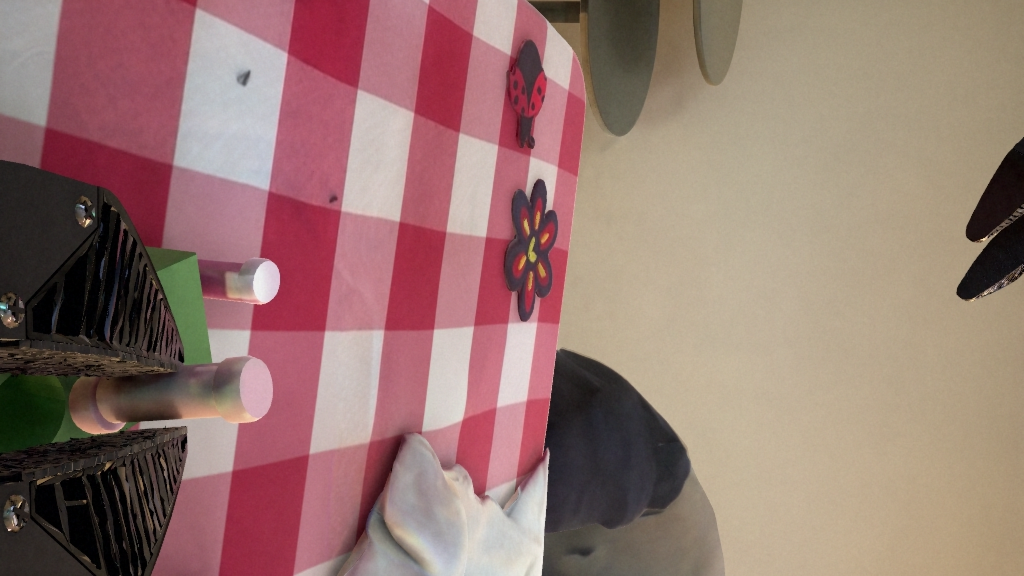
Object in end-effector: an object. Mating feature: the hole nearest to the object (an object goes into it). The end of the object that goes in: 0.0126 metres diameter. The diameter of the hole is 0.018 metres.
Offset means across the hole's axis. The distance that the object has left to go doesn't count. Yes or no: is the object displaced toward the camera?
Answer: No
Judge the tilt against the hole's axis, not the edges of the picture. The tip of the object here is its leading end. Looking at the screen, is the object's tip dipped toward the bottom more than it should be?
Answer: Yes
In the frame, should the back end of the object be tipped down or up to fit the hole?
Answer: down
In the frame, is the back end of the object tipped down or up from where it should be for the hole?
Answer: up
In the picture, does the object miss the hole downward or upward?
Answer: It misses upward in the picture.
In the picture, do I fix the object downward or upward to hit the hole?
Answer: Fix it downward in the picture.
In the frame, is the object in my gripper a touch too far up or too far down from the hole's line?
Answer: up
